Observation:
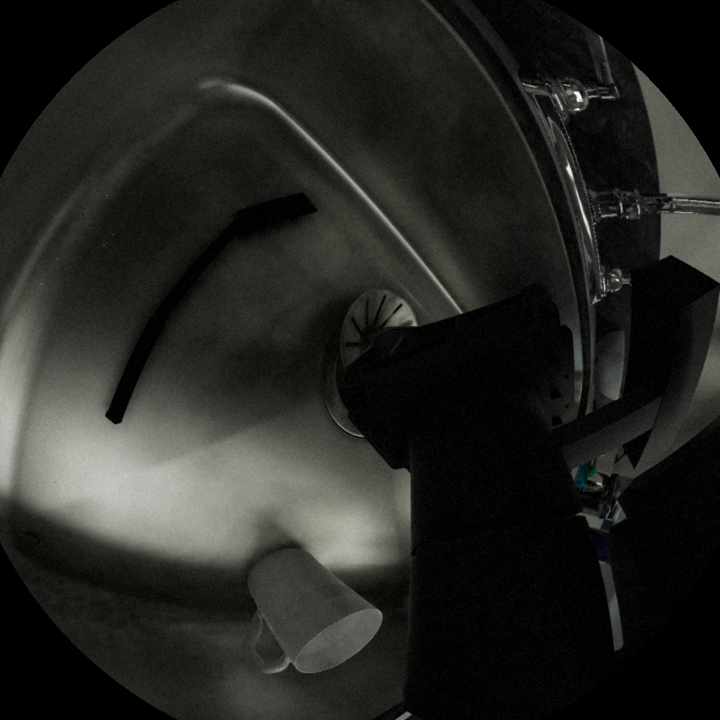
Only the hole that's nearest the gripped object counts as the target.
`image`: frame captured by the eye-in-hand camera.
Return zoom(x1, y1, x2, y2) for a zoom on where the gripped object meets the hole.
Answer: zoom(120, 200, 520, 600)
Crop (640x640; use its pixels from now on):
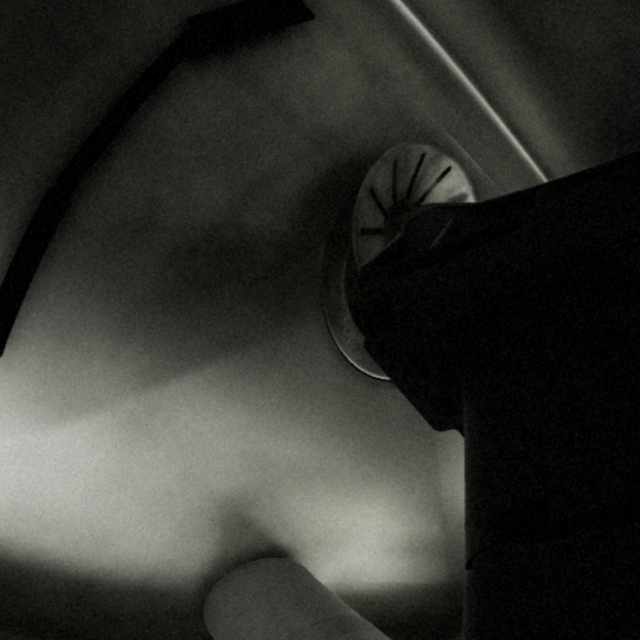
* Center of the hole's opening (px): [416, 275]
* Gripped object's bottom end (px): [403, 229]
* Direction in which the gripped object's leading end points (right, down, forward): [-0.65, -0.08, 0.76]
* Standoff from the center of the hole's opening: 9 mm
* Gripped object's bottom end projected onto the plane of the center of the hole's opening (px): [391, 228]
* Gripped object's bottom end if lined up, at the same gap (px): [428, 277]
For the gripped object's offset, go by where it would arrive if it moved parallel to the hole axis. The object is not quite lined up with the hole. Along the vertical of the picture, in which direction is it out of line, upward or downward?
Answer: Upward
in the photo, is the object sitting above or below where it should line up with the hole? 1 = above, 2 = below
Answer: 1
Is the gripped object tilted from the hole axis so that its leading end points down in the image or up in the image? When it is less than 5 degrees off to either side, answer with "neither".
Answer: neither
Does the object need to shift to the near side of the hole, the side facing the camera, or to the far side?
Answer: far
